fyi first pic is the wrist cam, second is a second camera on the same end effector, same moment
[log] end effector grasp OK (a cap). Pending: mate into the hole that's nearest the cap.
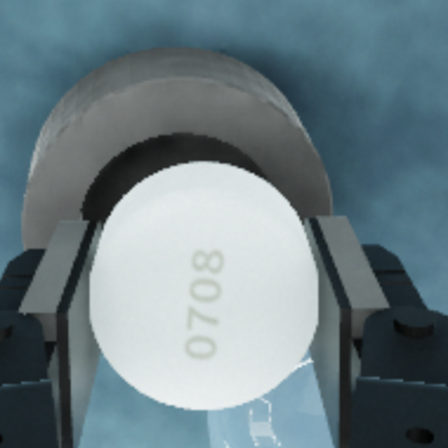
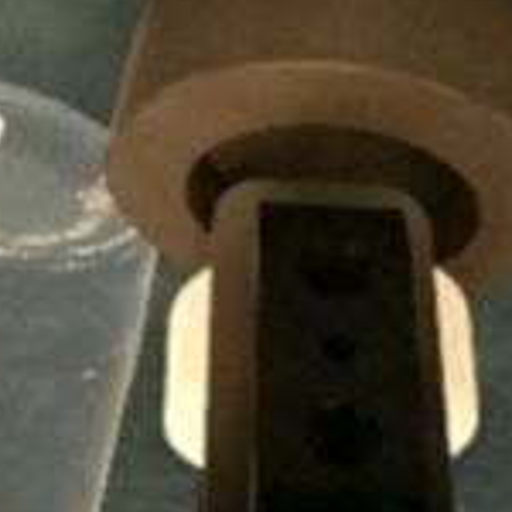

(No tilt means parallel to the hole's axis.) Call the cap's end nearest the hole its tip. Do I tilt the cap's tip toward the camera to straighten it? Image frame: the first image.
Yes.
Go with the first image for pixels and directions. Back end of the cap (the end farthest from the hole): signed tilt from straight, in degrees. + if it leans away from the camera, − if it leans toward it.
-7°
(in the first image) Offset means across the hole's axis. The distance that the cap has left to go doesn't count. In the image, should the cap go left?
Yes
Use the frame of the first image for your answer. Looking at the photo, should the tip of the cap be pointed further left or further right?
It should be pointed further left.
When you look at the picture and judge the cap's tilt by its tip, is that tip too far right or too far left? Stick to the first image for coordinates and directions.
The tip is too far right.
